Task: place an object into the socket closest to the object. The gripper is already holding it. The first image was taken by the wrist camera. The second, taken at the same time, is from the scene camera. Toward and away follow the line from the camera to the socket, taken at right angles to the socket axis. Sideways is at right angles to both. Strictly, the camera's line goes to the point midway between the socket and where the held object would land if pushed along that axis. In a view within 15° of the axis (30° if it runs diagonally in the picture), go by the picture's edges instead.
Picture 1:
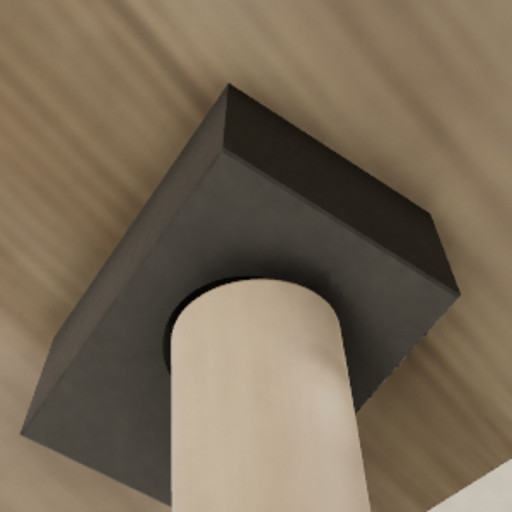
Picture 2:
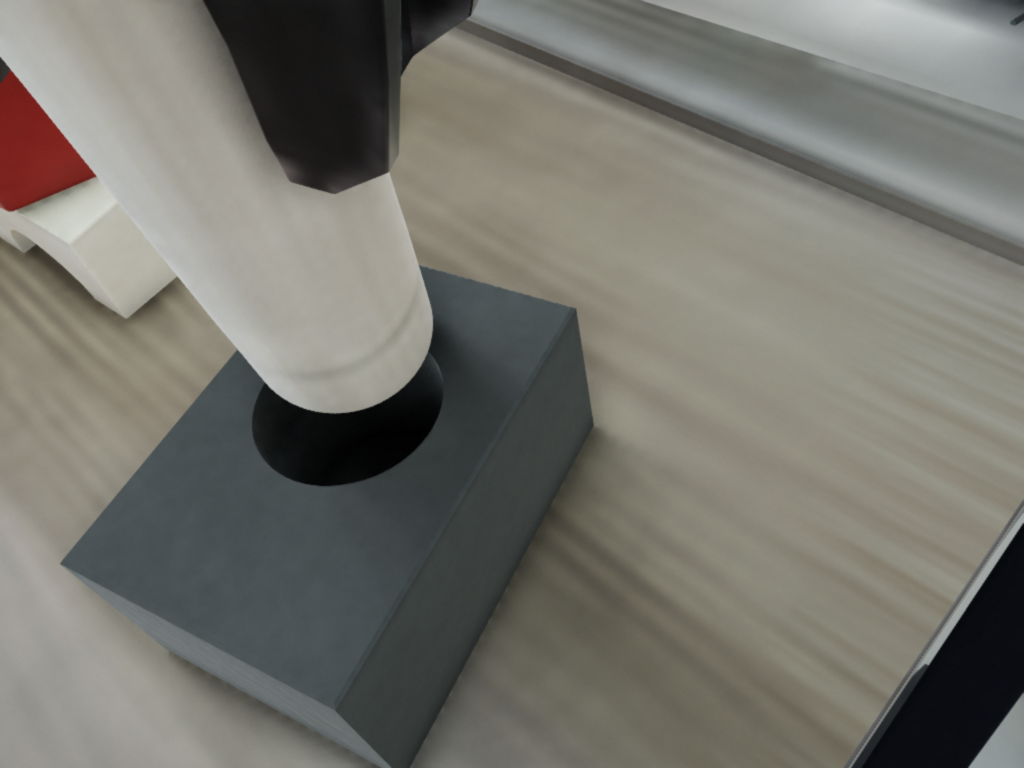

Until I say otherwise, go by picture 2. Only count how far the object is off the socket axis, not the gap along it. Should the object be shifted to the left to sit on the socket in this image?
Yes

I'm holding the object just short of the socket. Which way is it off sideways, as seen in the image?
Right.

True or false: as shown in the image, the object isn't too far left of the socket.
True

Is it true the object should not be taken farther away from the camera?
Yes

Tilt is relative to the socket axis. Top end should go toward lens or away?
away
